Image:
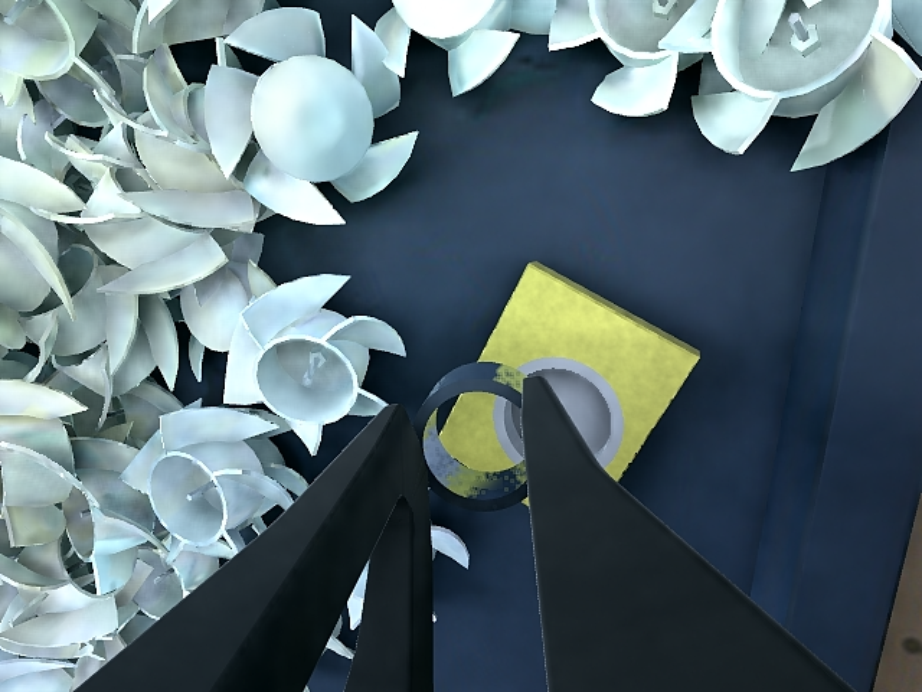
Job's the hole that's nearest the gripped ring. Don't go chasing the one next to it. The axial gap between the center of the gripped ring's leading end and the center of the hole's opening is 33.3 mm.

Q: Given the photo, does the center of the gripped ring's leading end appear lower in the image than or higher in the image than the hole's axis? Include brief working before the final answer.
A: Leading end at [486, 423], hole at [556, 421]
Gap along the axis ≈ 33.3 mm
Pushed straight in, it lands at [529, 380]
Its miss has a component of 37.7 px up in the image
Scale that way ≈ 4.13 px/mm
Offset = 37.7 / 4.13 = 9.1 mm
=> Higher

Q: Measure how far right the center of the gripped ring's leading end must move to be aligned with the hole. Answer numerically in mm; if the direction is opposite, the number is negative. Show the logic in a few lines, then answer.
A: Leading end at [486, 423], hole at [556, 421]
Gap along the axis ≈ 33.3 mm
Pushed straight in, it lands at [529, 380]
Its miss has a component of 27.5 px left
Scale that way ≈ 4.24 px/mm
Offset = 27.5 / 4.24 = 6.5 mm
=> +6.5

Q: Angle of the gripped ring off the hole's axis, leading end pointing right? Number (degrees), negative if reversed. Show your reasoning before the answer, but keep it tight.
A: Leading end at [486, 423]
10 mm back along its center line: [480, 444]
If it were straight, that would be at [469, 441]
The difference has a component of 10.8 px right
At about 5.66 px/mm, that's 10.8 / 5.66 = 1.9 mm
Its back end leans asin(1.9 / 10) = 11° that way, so its leading end points left
=> -11

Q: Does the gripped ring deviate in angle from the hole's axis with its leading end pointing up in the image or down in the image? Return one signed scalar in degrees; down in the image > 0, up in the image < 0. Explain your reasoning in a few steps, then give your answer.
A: Leading end at [486, 423]
10 mm back along its center line: [480, 444]
If it were straight, that would be at [469, 441]
The difference has a component of 1.7 px down in the image
At about 5.64 px/mm, that's 1.7 / 5.64 = 0.3 mm
Its back end leans asin(0.3 / 10) = 2° that way, so its leading end points up in the image
=> -2
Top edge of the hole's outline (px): [557, 368]
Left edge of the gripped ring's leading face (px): [424, 420]
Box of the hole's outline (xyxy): [504, 368, 611, 472]
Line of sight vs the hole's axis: 21°
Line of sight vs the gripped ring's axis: 21°
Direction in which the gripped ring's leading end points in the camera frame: [0.15, -0.22, 0.96]
